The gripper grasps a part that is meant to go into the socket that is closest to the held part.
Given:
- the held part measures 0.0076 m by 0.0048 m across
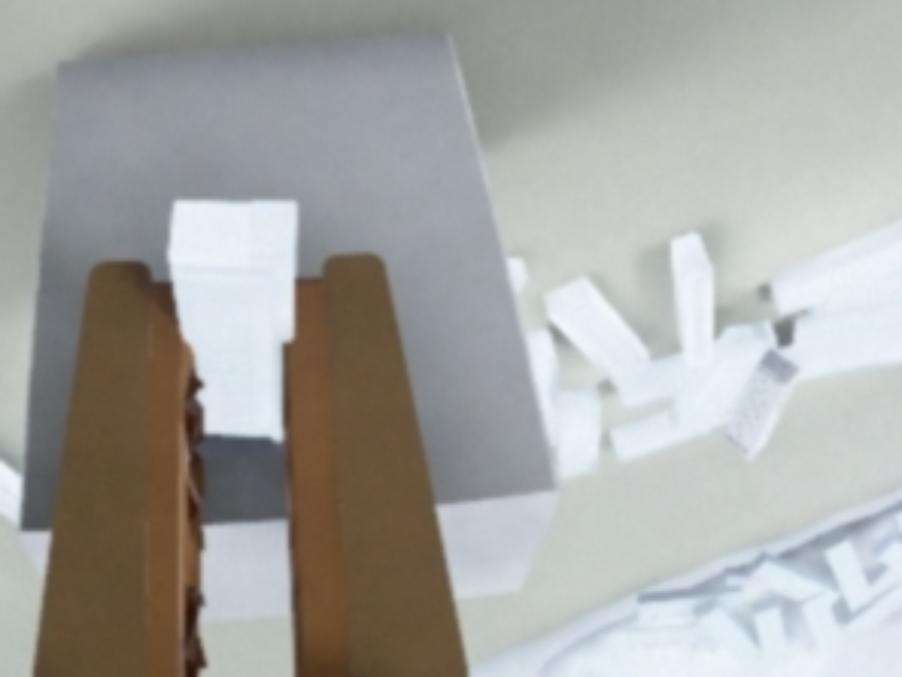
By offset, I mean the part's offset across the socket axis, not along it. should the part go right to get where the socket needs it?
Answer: no
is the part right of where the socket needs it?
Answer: yes
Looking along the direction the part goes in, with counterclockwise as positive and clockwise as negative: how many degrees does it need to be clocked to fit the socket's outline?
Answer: 6.5°
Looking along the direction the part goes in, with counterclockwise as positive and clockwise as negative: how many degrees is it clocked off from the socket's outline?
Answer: -6.5°
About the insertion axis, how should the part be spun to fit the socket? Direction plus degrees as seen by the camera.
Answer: CCW 6.5°
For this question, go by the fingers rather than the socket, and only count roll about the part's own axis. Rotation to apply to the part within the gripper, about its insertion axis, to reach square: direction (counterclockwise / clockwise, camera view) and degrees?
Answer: counterclockwise, 5.2°
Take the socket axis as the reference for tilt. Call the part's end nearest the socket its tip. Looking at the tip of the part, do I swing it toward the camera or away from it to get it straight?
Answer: Toward
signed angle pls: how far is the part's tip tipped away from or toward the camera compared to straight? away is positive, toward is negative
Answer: +8.1°
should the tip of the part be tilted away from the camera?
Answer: no
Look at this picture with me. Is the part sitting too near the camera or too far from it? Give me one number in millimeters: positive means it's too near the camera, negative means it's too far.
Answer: +3 mm
